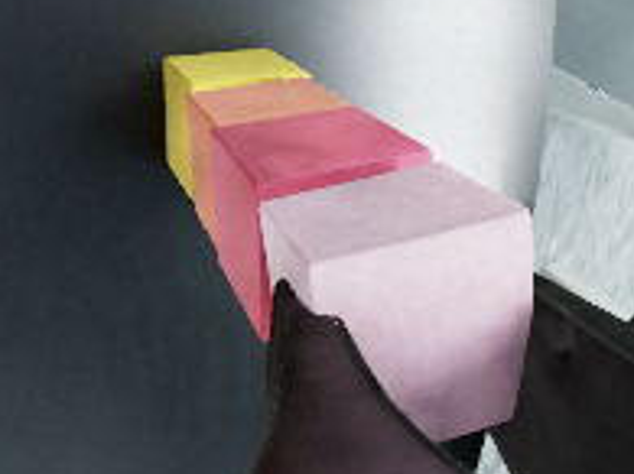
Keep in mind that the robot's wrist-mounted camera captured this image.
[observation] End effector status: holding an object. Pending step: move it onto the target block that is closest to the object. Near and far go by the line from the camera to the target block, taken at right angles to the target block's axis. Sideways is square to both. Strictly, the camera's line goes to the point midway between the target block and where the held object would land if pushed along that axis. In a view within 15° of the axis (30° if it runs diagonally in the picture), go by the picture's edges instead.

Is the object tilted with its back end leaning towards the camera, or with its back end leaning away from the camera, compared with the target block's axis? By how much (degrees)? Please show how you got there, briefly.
If it were straight, the object would be seen about 39° from end-on
It's seen about 28° from end-on
Its back end leans 39 - 28 = 11° towards the camera, so its leading end points away from the camera
Answer: Towards, 11°
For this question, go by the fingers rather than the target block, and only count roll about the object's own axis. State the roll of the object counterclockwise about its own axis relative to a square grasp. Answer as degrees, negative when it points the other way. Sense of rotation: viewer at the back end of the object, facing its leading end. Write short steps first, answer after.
Across its leading end, its midline runs from [271, 291] to [448, 248]
Square in the fingers, that would run from [270, 274] to [447, 264]
So it's rolled about 11° counterclockwise
Answer: 11
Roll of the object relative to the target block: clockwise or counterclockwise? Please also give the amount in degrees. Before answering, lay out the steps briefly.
Across its leading end, its midline runs from [271, 291] to [448, 248]
Matched to the target block, that would run from [270, 283] to [448, 255]
So it's rolled about 5° counterclockwise
Answer: Counterclockwise, 5°
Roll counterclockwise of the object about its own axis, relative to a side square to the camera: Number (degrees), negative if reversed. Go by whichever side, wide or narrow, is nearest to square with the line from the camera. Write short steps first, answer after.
Across its leading end, its midline runs from [271, 291] to [448, 248]
Square to the camera, that would run from [292, 334] to [430, 203]
So it's rolled about 33° clockwise
Answer: -33
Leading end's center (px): [362, 269]
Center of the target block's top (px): [348, 249]
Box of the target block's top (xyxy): [255, 148, 435, 345]
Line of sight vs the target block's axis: 37°
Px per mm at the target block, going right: 5.2
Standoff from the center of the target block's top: 7.9 mm
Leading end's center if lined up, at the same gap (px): [366, 268]
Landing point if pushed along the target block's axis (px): [345, 251]
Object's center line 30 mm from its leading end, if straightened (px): [443, 359]
